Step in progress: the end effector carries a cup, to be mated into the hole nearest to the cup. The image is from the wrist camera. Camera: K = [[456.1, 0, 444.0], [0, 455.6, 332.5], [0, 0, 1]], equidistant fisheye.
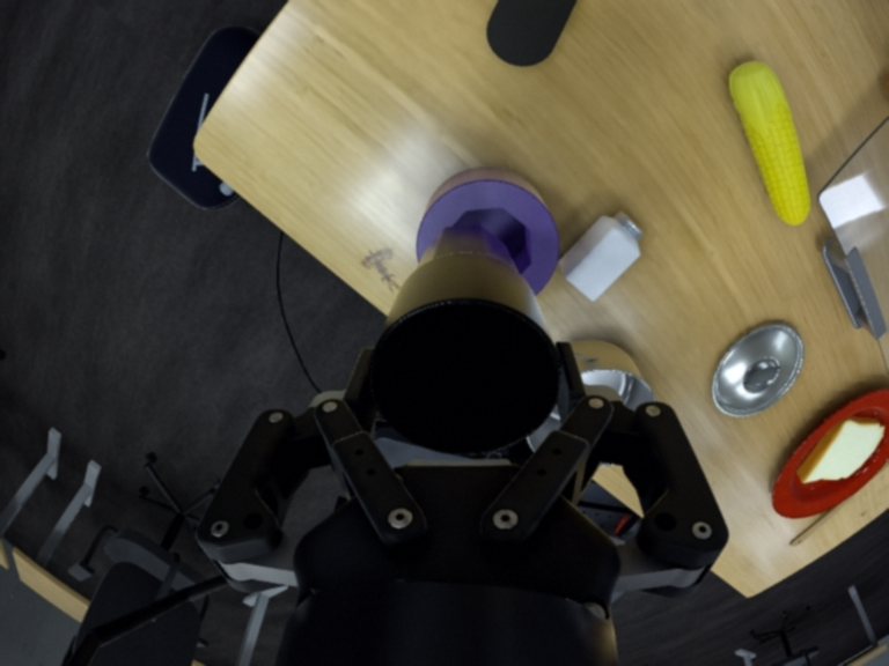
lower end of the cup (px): (466, 262)
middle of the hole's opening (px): (488, 250)
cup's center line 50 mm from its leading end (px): (465, 297)
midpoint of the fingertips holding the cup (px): (466, 353)
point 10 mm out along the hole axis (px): (488, 255)
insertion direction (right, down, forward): [0.06, -0.52, 0.85]
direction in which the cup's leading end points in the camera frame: [0.04, -0.51, 0.86]
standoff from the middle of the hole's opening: 31.8 mm
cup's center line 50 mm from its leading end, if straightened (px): (464, 298)
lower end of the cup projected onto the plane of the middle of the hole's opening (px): (466, 245)
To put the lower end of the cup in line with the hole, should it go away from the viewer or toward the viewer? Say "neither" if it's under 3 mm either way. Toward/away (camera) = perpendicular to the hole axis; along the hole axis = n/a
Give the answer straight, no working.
away
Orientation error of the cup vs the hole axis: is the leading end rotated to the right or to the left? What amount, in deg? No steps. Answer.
left, 1 deg
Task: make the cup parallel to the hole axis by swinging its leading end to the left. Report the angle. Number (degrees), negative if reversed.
-1
